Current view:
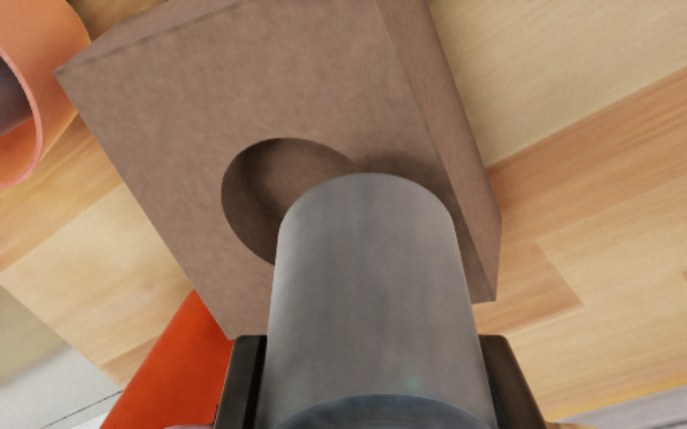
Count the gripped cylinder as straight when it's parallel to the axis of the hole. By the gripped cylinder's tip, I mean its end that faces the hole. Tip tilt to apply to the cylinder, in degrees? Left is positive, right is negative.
-13.2°
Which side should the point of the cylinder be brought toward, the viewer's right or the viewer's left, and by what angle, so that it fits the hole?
The viewer's right, 13.2°
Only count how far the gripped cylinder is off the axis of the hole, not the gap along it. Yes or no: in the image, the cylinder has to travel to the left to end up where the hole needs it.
Yes
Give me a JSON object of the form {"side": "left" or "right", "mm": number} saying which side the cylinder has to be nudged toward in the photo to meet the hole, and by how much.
{"side": "left", "mm": 18}
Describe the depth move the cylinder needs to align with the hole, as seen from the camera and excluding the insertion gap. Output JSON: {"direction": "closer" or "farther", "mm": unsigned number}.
{"direction": "farther", "mm": 8}
